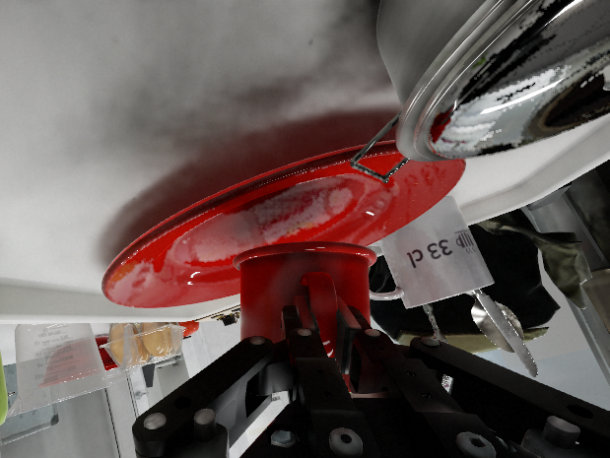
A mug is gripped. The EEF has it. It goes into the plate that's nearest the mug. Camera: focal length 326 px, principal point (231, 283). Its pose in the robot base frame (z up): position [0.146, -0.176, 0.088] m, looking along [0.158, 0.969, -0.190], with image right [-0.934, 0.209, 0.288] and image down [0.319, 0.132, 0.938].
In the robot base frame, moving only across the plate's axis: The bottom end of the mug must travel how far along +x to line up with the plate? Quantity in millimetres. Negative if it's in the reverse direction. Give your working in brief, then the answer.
Move right ≈ -14.0 mm, along [-1.00, -0.04, 0.00]
Move to the far side ≈ 32.8 mm, along [-0.04, 1.00, 0.00]
x: -14.0 × -1.0 + 32.8 × -0.04 = 12.7 mm
Answer: 12.7

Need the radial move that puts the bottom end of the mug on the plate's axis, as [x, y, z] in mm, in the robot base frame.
[12.8, 33.2, 0.0]

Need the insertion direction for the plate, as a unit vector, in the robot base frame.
[0.00, 0.00, -1.00]

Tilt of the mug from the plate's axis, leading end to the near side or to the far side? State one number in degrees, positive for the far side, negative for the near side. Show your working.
If it were straight, the mug would be seen about 79° from end-on
It's seen about 79° from end-on
Its rear end leans 79 - 79 = 0°
Answer: 0

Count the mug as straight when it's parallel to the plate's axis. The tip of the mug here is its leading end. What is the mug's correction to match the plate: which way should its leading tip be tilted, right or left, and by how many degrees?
Left, 18 degrees

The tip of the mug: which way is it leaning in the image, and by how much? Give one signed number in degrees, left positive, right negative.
-18°
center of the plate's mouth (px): (279, 253)
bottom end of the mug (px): (301, 257)
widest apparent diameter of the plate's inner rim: 358 px
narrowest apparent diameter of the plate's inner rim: 90 px
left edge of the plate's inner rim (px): (142, 302)
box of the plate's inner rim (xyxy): [119, 154, 457, 303]
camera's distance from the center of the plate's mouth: 25.8 cm
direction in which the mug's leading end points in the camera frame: [0.01, -0.99, 0.12]
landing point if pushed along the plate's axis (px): (294, 236)
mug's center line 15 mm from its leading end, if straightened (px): (309, 278)
